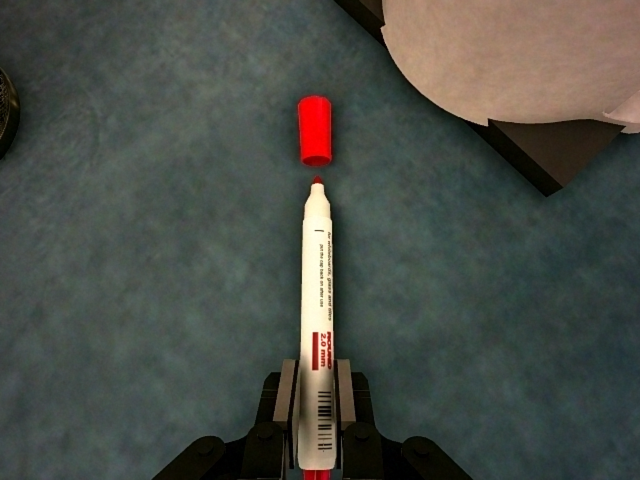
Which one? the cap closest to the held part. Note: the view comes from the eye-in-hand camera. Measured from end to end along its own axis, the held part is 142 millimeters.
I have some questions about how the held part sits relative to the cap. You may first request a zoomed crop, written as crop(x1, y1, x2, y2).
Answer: crop(270, 130, 380, 240)
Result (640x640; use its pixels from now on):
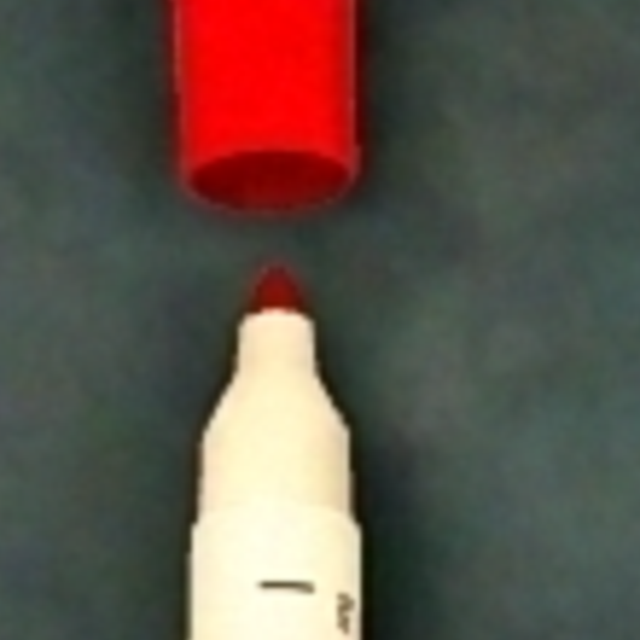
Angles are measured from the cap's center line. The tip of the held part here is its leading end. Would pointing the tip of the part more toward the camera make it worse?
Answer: No
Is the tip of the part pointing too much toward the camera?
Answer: No
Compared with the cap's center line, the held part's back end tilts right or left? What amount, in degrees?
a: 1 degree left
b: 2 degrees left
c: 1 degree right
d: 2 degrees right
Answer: b
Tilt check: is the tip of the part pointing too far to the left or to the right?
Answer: right
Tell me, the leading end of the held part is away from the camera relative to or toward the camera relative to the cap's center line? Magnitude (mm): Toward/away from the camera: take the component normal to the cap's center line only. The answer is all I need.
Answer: Away, 5 mm
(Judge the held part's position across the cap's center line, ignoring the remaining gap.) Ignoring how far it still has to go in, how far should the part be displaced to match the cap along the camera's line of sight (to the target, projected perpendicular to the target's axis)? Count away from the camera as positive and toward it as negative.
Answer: -5 mm
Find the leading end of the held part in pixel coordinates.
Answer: (276, 270)
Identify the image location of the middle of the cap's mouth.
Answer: (269, 180)
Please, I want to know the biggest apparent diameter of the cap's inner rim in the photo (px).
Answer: 150 px
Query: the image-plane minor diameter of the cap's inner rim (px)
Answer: 56 px
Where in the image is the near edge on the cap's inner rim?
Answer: (268, 150)
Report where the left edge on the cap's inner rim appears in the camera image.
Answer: (193, 182)
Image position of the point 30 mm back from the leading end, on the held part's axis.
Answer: (275, 575)
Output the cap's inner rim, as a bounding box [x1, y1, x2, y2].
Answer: [194, 150, 344, 207]
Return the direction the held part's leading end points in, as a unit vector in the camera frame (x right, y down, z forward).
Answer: [0.00, -0.93, 0.38]
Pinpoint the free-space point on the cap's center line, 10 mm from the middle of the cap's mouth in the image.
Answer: (273, 287)
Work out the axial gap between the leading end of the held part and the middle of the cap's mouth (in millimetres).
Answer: 6 mm
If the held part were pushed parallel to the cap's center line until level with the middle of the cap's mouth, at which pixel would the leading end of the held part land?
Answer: (274, 202)
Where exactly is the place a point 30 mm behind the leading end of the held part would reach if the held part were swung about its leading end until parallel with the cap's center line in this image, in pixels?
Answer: (287, 596)
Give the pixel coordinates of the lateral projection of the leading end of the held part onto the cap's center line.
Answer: (272, 249)
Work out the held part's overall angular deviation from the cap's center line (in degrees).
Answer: 11 degrees
